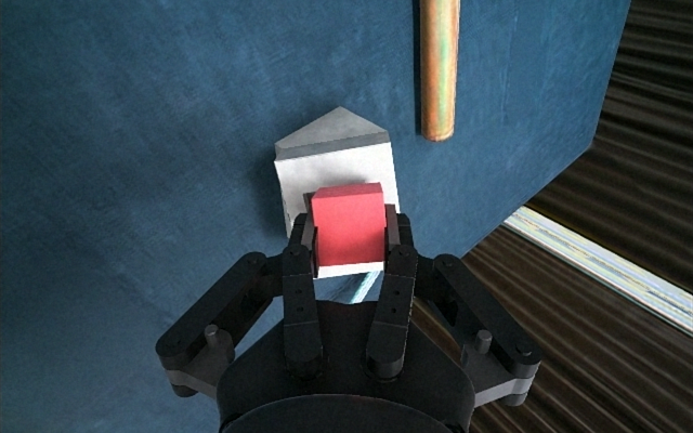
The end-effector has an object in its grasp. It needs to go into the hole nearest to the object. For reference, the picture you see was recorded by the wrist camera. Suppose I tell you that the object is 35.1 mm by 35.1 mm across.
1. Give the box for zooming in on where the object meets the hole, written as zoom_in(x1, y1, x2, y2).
zoom_in(290, 140, 490, 340)
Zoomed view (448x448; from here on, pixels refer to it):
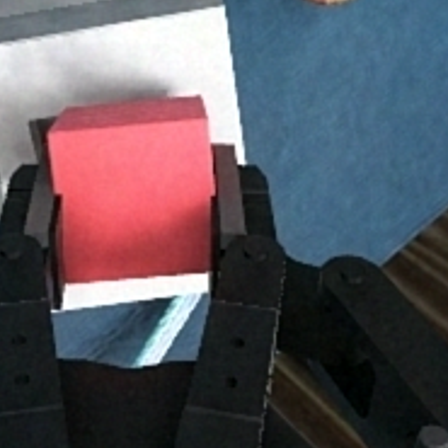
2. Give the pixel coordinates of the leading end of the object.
(139, 168)
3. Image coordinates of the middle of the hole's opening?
(110, 173)
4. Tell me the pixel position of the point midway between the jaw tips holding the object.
(138, 189)
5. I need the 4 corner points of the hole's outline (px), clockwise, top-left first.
(27, 120), (168, 98), (189, 224), (57, 242)
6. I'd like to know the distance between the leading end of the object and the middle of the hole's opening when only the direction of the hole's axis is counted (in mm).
10.4 mm
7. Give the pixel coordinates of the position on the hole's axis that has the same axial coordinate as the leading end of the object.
(108, 191)
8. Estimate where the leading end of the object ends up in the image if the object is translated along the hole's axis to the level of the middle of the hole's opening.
(140, 151)
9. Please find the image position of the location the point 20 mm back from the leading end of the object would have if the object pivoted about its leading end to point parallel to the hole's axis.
(137, 204)
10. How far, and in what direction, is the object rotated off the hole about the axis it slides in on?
4 degrees clockwise
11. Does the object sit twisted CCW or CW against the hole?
It sits twisted 4° CW.
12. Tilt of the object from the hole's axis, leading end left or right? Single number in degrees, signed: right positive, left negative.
1
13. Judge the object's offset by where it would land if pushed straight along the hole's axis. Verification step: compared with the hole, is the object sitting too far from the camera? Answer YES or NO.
NO
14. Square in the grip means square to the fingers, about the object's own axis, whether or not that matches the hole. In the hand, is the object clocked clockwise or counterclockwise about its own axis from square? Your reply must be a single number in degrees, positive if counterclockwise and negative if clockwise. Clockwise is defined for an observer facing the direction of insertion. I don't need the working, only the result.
6
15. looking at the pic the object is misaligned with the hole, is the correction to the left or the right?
to the left
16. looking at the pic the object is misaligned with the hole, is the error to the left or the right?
to the right
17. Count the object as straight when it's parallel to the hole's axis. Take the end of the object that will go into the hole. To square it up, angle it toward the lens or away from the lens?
Toward the lens
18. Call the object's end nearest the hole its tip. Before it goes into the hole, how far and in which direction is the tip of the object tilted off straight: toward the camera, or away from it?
13° away from the camera
